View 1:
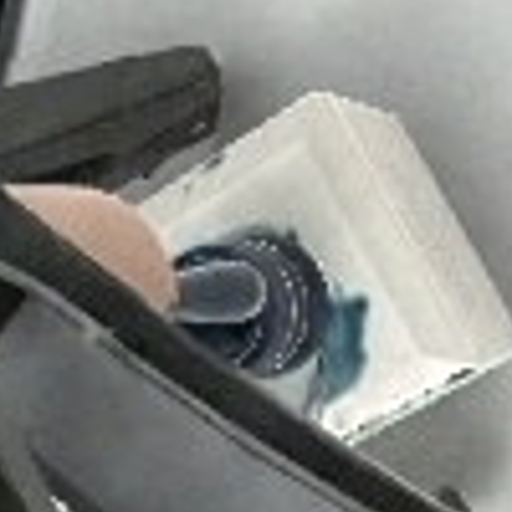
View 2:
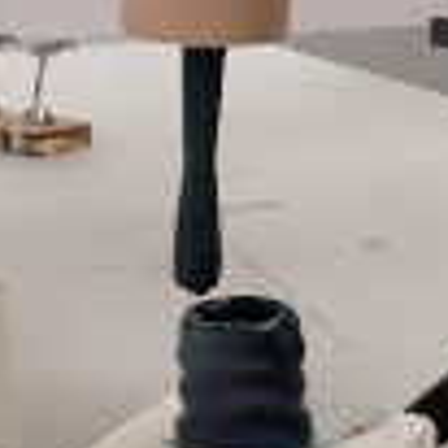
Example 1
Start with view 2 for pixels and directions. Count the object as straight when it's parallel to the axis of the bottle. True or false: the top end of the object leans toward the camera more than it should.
True
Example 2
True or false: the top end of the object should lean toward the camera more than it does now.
False
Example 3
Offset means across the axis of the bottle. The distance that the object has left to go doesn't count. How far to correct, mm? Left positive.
-3.9 mm
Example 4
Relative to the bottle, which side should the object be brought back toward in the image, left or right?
Right
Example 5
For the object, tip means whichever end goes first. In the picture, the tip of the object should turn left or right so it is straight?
right
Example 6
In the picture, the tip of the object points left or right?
left
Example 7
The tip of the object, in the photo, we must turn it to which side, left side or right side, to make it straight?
right
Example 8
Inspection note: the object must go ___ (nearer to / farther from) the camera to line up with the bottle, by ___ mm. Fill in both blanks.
Nearer to, 2.3 mm
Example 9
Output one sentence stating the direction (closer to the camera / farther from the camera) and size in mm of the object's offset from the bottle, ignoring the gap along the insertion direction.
The object is 2.3 mm farther from the camera.
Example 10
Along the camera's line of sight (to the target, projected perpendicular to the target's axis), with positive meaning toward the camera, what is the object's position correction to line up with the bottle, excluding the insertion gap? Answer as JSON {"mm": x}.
{"mm": 2.3}
